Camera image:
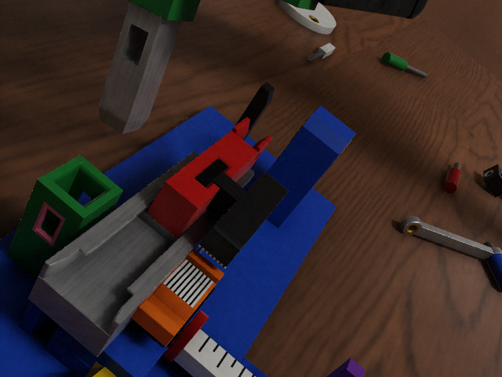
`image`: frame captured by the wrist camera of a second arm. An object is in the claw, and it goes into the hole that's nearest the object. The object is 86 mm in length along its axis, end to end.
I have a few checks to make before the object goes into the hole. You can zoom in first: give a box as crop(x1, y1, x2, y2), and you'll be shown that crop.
crop(0, 0, 270, 270)
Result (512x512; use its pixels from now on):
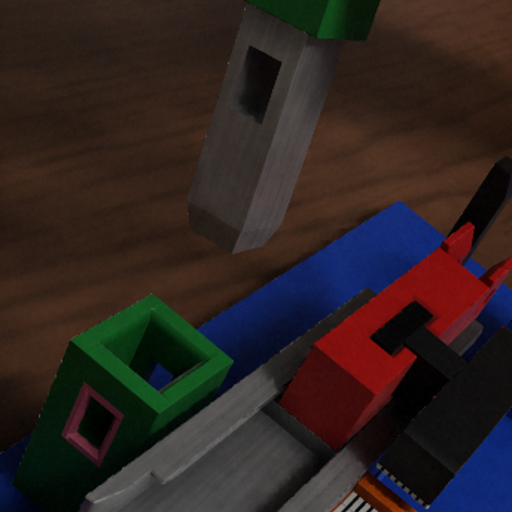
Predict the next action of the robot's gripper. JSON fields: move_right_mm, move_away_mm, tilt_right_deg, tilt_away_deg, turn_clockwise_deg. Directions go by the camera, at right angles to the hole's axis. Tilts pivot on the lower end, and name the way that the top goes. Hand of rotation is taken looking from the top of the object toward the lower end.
{"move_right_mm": -3.0, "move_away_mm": -6.2, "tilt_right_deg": 7, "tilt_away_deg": -14, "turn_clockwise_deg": -5}
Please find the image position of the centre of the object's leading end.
[226, 238]
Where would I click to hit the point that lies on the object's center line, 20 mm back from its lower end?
[256, 147]
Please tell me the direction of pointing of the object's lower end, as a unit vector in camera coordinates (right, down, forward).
[-0.38, 0.84, 0.39]
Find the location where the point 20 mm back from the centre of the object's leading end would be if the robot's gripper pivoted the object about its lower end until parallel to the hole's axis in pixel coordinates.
[263, 162]
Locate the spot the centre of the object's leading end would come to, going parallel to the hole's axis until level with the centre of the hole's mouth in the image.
[177, 338]
